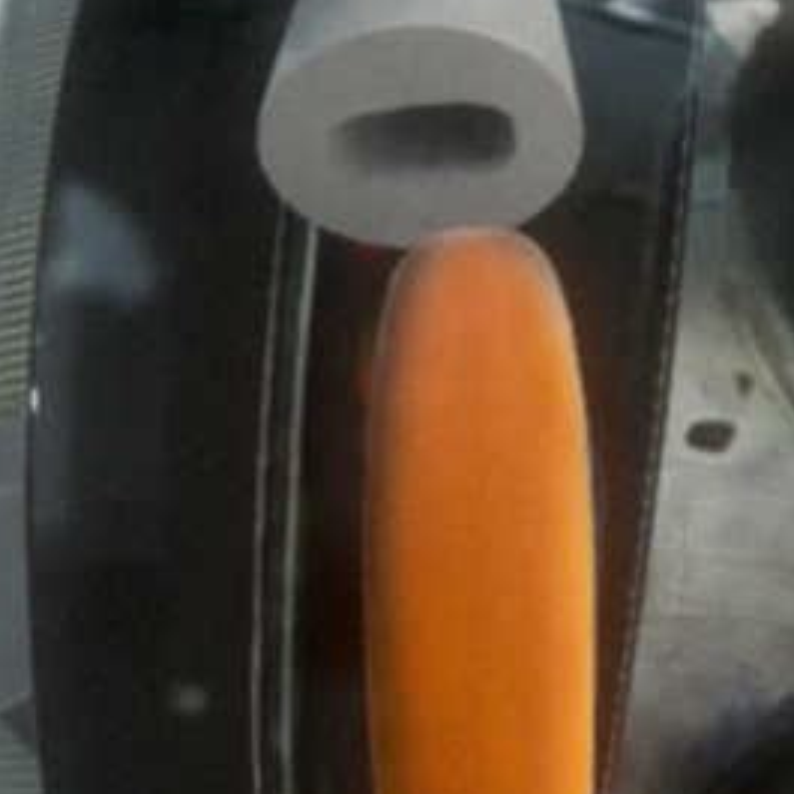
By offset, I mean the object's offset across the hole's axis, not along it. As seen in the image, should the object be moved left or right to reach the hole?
Left
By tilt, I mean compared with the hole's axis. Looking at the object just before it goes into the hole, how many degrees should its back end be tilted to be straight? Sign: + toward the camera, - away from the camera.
+16°
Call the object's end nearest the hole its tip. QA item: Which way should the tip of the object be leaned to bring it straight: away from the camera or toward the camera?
The tip should be leaned 16° away from the camera.
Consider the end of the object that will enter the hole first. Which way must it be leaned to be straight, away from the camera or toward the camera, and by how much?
Away from the camera, 16°
